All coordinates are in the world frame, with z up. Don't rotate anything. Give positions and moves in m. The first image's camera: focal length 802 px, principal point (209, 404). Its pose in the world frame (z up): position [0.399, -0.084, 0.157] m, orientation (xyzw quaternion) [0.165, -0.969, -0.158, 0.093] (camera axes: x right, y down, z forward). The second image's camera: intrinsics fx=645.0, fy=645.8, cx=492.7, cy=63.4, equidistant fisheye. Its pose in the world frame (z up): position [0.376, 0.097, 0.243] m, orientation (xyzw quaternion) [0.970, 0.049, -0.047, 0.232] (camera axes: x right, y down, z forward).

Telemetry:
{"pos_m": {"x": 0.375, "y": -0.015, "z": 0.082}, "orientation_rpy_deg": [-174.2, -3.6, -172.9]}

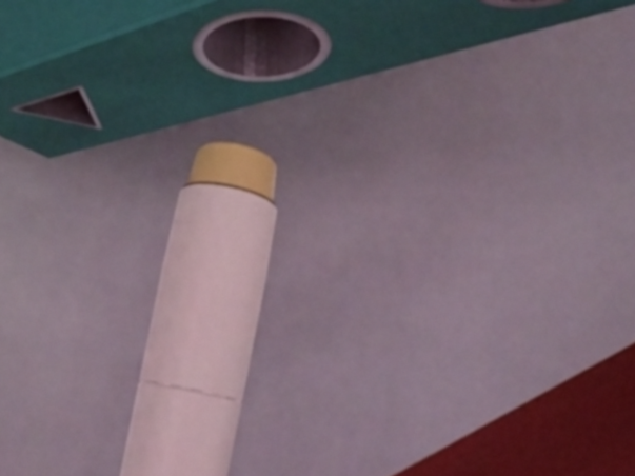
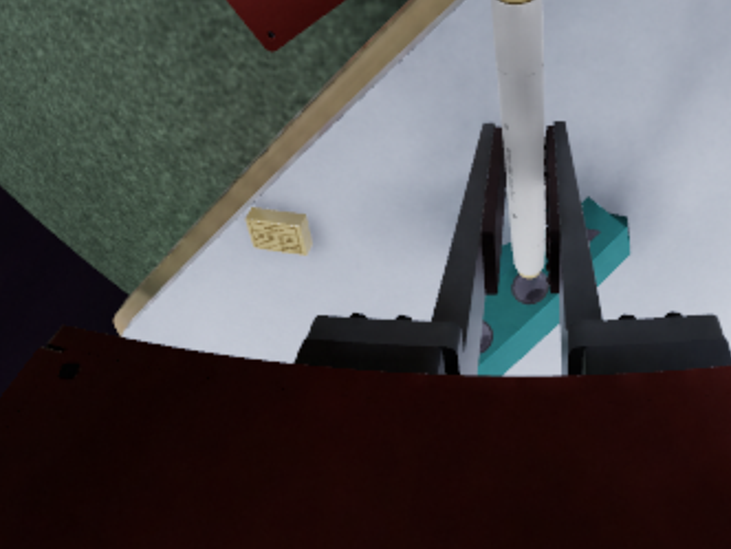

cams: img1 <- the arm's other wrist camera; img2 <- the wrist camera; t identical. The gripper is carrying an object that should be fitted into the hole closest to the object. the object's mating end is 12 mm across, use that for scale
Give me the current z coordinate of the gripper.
0.082
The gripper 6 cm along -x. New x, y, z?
{"x": 0.315, "y": -0.015, "z": 0.082}
